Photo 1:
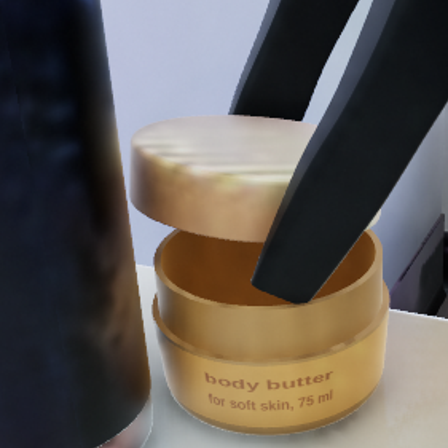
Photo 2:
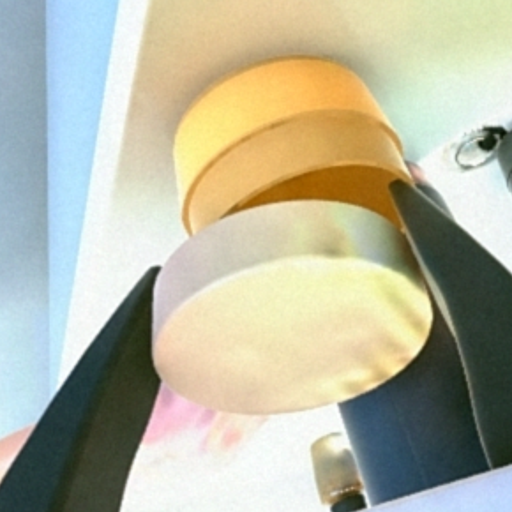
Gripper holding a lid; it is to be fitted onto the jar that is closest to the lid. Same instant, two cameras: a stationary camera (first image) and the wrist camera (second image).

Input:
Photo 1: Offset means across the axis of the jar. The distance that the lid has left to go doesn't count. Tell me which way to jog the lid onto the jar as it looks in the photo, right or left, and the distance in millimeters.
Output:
Right, 2.6 millimeters

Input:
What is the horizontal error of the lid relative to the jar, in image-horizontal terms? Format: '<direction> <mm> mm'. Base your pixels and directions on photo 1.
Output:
left 2.6 mm

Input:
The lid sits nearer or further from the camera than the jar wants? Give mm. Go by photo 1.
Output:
Further, 11.4 mm.

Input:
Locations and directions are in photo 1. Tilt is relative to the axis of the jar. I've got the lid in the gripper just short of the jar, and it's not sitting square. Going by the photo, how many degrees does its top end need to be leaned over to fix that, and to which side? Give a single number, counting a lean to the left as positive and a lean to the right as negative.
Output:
6.9°

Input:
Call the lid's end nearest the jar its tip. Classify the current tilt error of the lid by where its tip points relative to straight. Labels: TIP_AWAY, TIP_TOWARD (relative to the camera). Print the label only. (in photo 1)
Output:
TIP_TOWARD

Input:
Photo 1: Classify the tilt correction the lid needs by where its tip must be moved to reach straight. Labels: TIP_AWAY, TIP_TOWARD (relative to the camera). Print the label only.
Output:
TIP_AWAY

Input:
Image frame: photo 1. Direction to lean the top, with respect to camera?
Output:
Toward the camera.
